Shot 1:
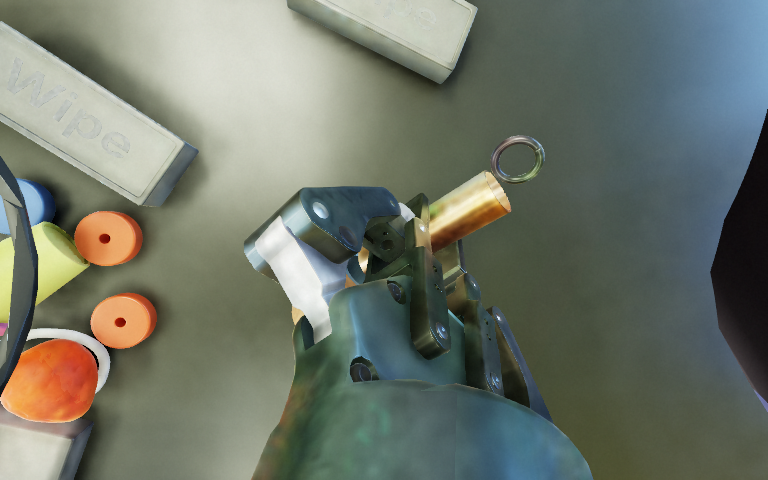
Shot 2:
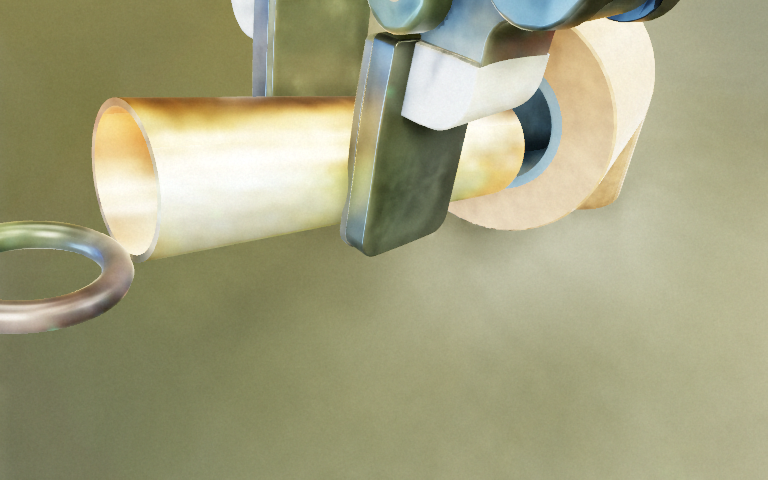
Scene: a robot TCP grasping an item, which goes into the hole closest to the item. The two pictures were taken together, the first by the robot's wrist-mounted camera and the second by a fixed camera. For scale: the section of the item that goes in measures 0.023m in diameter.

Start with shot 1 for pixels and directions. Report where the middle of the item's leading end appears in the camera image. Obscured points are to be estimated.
[372, 264]
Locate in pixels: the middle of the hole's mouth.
[368, 273]
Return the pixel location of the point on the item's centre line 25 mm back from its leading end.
[404, 245]
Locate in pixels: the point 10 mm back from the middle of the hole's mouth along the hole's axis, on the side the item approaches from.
[376, 261]
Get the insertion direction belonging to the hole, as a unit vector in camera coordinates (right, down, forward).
[-0.53, 0.72, 0.45]
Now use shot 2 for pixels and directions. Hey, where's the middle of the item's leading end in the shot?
[481, 145]
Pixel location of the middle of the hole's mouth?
[491, 123]
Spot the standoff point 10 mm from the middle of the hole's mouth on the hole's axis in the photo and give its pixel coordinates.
[474, 136]
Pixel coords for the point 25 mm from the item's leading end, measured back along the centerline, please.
[408, 153]
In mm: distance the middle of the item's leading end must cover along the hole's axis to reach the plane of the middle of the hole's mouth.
4.1 mm
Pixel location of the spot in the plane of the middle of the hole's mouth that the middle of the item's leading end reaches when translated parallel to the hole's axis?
[488, 140]
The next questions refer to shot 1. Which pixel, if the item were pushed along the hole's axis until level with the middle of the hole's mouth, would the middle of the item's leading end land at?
[368, 269]
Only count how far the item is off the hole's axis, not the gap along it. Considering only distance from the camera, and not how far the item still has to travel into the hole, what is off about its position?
It is too far from the camera
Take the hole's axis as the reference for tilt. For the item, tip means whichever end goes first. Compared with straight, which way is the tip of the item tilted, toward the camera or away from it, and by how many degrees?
Away from the camera, 6°
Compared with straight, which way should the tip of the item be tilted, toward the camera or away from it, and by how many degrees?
Toward the camera, 6°
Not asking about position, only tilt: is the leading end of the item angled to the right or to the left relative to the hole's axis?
Left
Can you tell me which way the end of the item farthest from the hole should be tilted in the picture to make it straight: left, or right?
Left
